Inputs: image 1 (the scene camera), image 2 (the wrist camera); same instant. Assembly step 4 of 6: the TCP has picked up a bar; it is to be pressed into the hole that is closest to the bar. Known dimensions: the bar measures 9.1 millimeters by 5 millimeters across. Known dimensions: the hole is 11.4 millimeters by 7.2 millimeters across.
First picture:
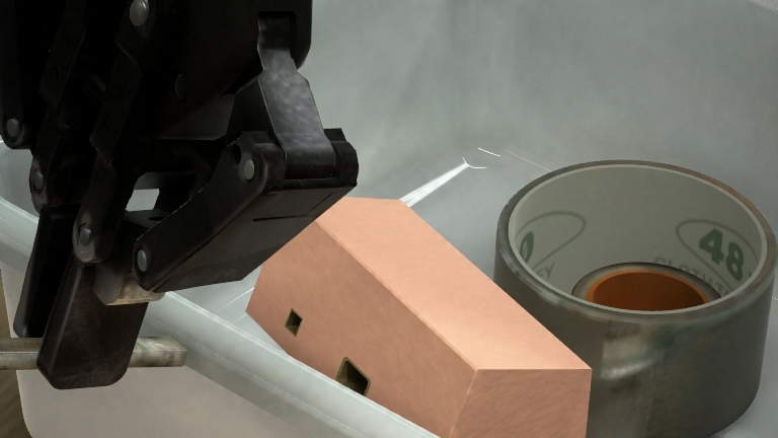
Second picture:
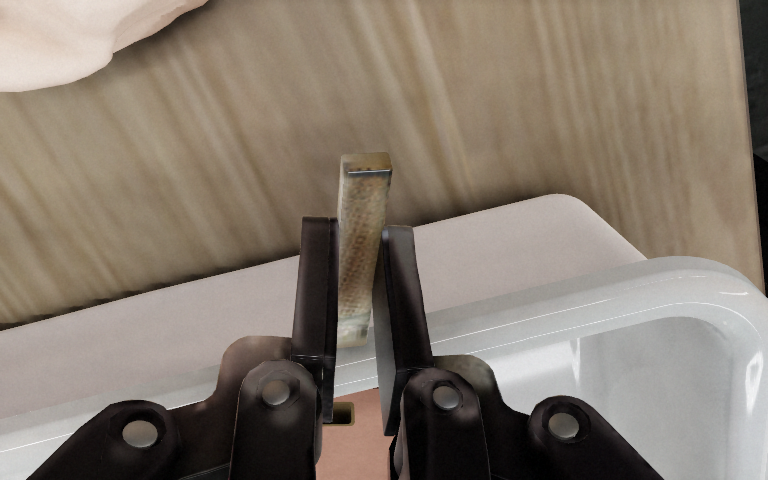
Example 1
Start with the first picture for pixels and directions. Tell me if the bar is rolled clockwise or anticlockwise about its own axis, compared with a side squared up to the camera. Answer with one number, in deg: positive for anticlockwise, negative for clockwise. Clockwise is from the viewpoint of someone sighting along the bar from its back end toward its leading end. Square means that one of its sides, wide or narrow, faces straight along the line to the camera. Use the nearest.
-26
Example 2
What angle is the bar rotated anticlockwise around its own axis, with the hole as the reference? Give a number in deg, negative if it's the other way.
7
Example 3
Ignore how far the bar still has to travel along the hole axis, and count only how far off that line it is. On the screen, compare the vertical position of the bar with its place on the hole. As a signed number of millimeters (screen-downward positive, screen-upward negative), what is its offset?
-8 mm
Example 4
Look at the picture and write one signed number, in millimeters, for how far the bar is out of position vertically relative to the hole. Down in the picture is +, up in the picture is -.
-8 mm
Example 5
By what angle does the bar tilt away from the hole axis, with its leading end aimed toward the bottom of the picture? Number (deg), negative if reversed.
-1
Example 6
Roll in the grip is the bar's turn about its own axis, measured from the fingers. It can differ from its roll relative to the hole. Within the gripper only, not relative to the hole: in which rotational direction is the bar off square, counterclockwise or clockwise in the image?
Counterclockwise
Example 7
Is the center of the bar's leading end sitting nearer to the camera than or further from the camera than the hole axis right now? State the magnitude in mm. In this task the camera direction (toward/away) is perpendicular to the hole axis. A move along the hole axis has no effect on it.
nearer, 4 mm
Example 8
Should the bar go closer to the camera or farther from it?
Farther
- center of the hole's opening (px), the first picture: [352, 381]
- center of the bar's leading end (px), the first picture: [177, 351]
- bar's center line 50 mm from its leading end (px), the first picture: [7, 353]
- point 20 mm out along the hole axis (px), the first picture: [294, 381]
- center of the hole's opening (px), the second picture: [333, 413]
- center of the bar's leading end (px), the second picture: [347, 339]
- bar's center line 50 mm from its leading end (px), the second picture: [362, 199]
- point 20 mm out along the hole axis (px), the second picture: [336, 384]
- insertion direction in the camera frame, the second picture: [-0.10, 0.64, 0.76]
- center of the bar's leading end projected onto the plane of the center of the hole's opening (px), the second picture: [335, 440]
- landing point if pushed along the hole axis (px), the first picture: [363, 351]
